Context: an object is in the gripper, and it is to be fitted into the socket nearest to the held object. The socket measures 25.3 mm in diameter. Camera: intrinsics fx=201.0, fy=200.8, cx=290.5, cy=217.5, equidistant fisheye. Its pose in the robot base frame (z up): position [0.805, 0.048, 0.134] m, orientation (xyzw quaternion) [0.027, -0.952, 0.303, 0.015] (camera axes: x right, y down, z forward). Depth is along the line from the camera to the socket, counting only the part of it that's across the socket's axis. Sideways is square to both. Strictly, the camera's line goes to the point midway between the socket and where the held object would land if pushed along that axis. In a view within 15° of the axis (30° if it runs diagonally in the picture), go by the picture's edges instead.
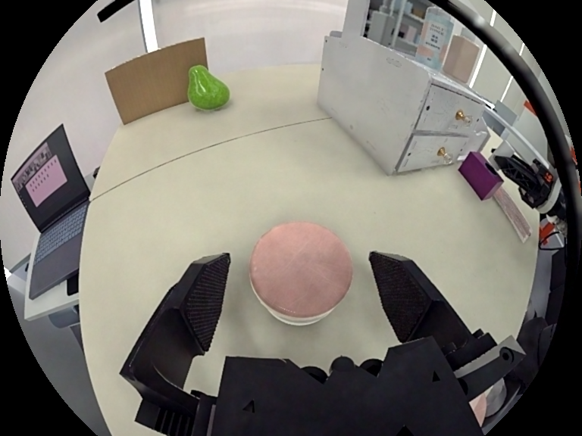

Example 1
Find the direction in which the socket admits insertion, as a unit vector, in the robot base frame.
[0.00, 0.00, -1.00]

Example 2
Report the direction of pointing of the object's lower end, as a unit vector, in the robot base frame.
[0.12, -0.04, -0.99]

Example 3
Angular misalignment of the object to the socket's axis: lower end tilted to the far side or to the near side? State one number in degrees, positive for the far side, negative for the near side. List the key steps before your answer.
If it were straight, the object would be seen about 76° from end-on
It's seen about 81° from end-on
Its tail end leans 81 - 76 = 5° to the far side, so its lower end points to the near side
Answer: -5

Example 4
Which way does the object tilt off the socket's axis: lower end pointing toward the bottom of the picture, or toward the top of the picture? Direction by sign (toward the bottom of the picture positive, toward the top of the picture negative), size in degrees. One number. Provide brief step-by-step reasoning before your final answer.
Lower end at (493, 164)
30 mm back along its center line: (505, 151)
If it were straight, that would be at (503, 149)
The difference has a component of 2.0 px toward the bottom of the picture
At about 0.69 px/mm, that's 2.0 / 0.69 = 2.9 mm
Its tail end leans asin(2.9 / 30) = 6° that way, so its lower end points toward the top of the picture
Answer: -6

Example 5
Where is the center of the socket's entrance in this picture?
(491, 169)

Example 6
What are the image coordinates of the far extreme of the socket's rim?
(492, 167)

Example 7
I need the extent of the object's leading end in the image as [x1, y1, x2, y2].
[487, 158, 498, 171]

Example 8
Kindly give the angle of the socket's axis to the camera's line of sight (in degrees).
74 degrees

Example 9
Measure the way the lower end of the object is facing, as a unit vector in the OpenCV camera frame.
[-0.17, 0.53, 0.83]

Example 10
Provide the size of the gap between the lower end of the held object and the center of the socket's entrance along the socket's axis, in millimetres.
7.5 mm

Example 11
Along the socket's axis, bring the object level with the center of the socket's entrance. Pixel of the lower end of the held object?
(490, 168)
